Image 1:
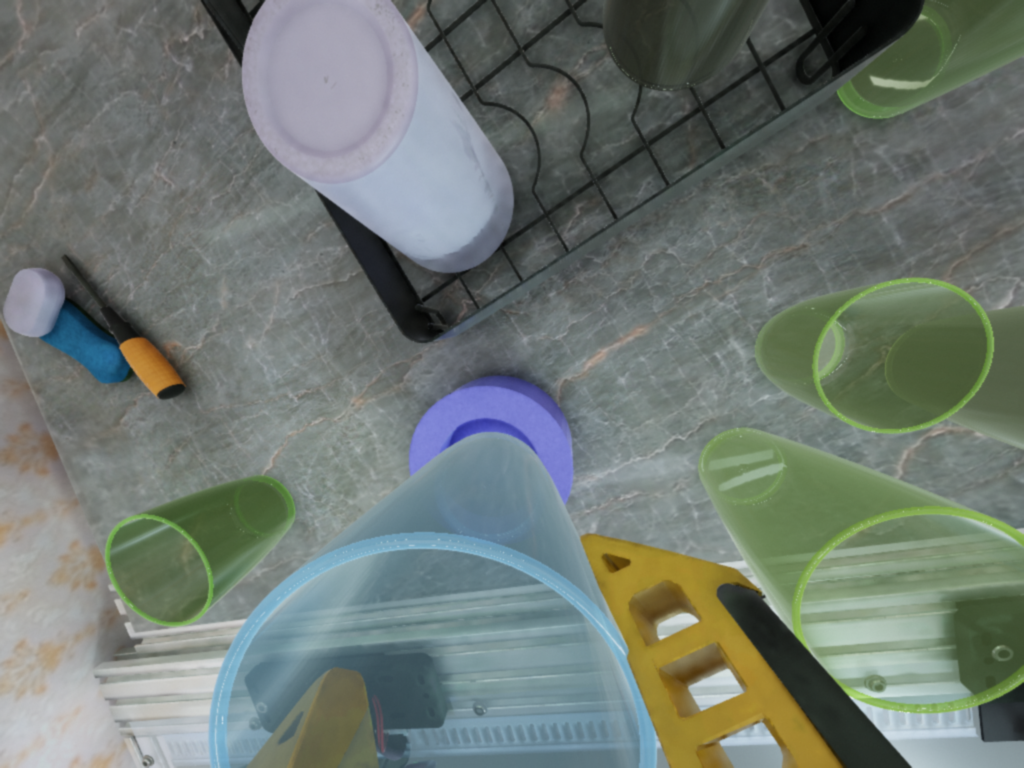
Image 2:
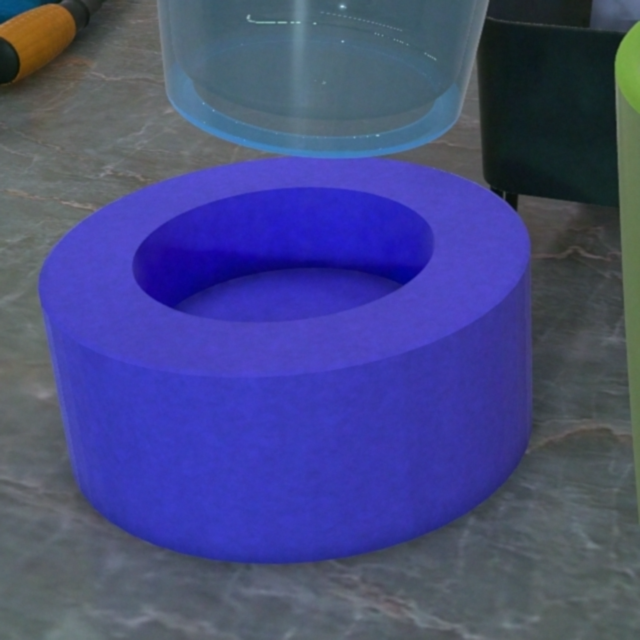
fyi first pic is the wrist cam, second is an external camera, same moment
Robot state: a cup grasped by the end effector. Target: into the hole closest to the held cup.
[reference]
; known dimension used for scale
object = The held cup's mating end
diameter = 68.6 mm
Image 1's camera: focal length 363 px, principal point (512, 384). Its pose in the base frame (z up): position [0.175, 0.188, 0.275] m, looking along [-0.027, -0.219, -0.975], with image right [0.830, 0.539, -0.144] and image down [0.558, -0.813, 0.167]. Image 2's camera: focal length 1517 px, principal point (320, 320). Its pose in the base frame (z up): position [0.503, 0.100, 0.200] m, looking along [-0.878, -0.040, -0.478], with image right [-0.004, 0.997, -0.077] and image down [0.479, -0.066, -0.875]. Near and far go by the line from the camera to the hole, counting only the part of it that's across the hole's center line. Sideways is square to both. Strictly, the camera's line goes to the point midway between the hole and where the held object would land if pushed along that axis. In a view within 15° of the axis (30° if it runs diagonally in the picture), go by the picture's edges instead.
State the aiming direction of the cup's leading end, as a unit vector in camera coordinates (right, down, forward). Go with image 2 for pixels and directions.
[-0.07, 0.85, 0.52]

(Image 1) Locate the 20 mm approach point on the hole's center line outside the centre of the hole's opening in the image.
(481, 481)

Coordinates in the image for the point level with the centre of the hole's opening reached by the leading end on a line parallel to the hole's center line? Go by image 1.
(502, 461)

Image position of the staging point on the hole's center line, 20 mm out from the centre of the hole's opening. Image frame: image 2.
(275, 169)

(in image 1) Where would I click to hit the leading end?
(491, 487)

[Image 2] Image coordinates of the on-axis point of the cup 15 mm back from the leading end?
(318, 31)

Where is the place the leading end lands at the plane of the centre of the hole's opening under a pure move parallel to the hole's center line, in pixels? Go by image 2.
(326, 256)

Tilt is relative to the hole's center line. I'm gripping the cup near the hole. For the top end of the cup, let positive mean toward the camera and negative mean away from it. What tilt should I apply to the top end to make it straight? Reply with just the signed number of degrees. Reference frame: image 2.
-3

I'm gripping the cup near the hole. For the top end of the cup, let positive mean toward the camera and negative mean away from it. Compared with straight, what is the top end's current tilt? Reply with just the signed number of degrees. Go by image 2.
3

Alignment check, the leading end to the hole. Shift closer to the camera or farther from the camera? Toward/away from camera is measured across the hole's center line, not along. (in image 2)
farther

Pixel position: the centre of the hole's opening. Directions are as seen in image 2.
(283, 248)

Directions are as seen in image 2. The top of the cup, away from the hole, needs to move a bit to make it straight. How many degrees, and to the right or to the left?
9° to the left

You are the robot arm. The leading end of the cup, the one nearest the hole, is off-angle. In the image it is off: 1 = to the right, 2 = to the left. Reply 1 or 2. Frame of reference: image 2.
2

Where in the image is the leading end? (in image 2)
(313, 97)

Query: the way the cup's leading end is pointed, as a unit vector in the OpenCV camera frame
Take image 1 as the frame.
[0.02, -0.07, 1.00]

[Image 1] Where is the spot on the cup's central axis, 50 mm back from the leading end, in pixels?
(481, 527)

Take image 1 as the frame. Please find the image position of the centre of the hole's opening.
(488, 468)

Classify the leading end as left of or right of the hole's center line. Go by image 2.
right

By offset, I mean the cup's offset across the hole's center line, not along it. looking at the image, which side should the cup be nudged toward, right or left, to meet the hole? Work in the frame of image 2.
left

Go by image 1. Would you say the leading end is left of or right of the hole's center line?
right

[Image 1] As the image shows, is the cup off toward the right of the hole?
Yes
